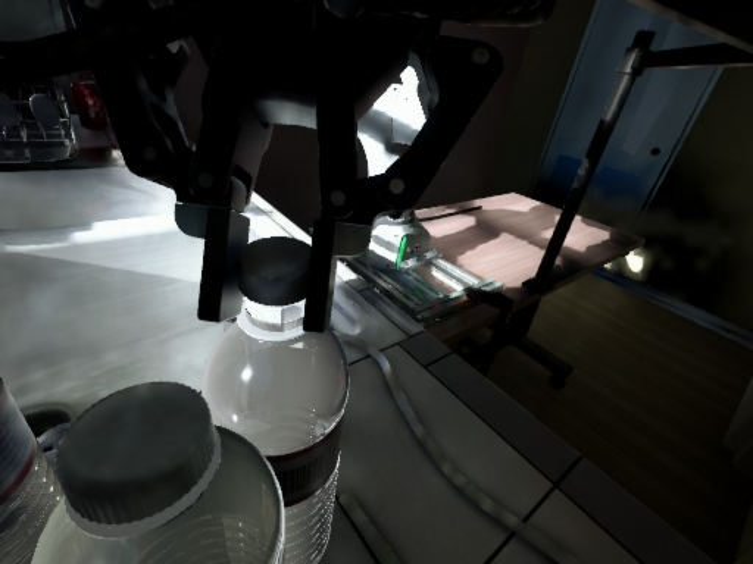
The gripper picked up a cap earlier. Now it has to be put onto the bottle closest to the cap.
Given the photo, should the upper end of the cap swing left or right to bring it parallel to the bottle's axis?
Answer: Right
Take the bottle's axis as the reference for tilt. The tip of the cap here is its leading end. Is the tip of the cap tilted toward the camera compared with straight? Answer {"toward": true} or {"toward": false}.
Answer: {"toward": false}
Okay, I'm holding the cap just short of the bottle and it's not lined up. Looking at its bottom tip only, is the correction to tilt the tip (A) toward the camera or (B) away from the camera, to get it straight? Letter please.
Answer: A
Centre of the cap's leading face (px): [279, 280]
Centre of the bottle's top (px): [278, 290]
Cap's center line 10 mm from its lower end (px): [277, 259]
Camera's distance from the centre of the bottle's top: 14.5 cm
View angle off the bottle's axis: 57°
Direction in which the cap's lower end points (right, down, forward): [-0.11, 0.78, 0.62]
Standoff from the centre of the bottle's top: 4.0 mm
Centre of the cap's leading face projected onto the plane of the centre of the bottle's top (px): [279, 289]
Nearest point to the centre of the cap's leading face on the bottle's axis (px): [278, 281]
